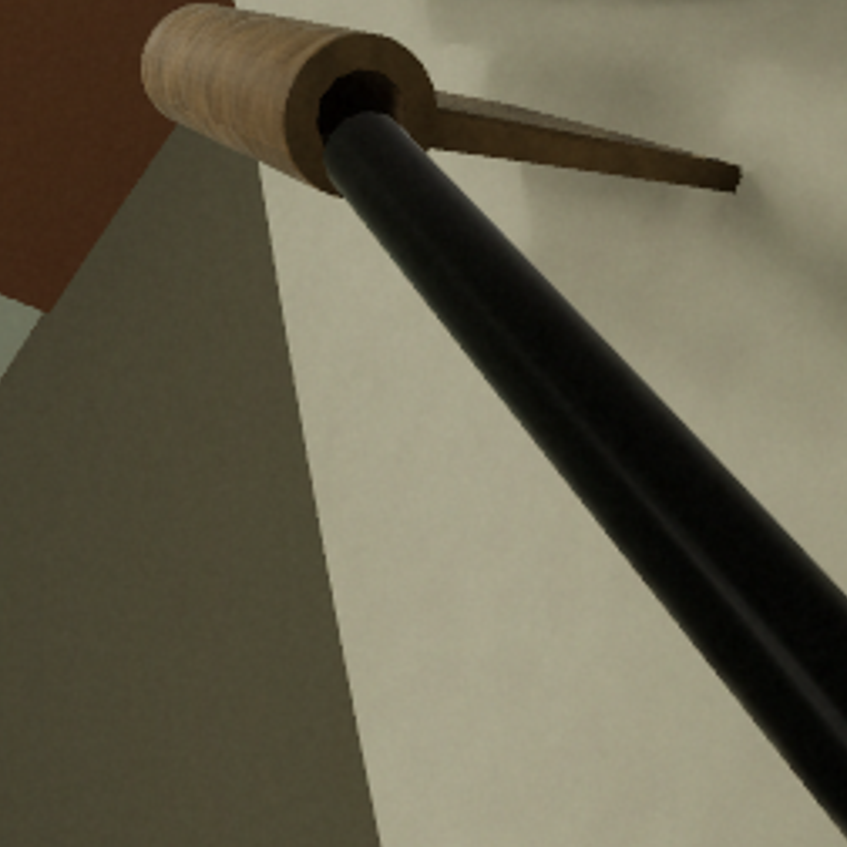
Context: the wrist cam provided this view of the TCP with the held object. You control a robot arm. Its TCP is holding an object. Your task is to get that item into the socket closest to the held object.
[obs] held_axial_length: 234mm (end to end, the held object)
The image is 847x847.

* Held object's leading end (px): (365, 153)
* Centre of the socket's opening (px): (362, 117)
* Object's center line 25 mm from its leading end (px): (457, 258)
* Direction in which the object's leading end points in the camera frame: [-0.38, -0.46, 0.80]
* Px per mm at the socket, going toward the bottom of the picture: 9.6
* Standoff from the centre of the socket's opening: 0.0080 m
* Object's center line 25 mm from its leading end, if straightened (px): (480, 197)
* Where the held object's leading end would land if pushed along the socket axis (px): (336, 141)
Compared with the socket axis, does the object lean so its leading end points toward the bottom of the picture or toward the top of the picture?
Up
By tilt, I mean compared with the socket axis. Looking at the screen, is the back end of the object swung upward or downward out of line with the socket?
downward
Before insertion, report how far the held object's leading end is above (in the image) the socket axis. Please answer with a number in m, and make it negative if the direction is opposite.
-0.0033
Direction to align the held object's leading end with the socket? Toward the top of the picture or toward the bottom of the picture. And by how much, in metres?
0.0033 m up
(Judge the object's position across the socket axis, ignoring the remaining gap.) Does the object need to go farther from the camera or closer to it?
Farther from the camera, by 1.8 mm.
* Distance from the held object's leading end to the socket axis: 0.0038 m
